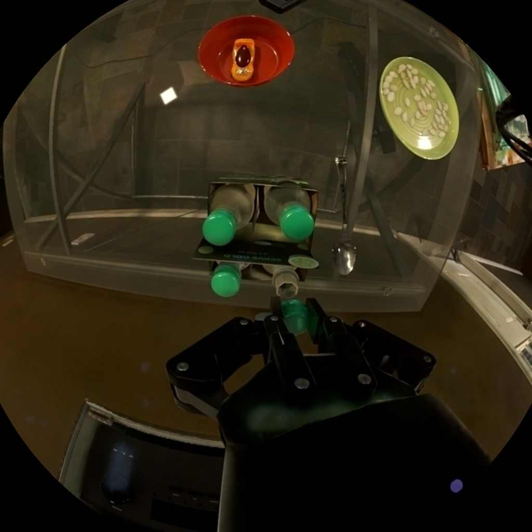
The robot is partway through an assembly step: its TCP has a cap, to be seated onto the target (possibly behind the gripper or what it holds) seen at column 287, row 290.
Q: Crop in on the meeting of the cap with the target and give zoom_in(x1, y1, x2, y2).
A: zoom_in(260, 250, 360, 350)
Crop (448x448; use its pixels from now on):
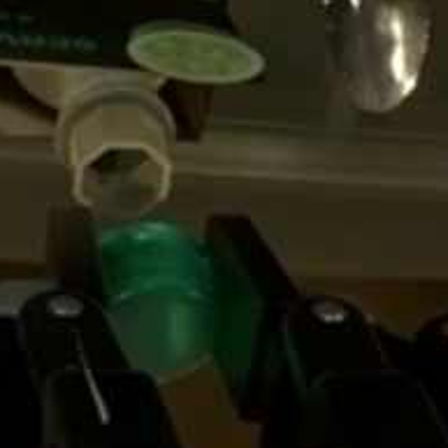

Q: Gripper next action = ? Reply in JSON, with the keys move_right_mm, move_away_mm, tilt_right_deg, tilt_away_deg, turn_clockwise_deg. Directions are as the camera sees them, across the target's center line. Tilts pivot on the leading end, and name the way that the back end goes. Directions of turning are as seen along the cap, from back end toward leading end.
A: {"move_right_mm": -0.6, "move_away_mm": -6.1, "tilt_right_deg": 0, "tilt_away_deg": 2, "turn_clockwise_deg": 0}

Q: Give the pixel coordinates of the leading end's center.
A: (141, 274)

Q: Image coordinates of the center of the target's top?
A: (122, 181)

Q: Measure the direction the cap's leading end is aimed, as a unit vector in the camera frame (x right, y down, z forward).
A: [-0.01, -0.48, 0.88]

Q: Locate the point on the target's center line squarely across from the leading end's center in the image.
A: (134, 250)

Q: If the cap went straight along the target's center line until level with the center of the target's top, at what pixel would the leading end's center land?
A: (129, 204)

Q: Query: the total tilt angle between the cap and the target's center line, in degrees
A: 2 degrees
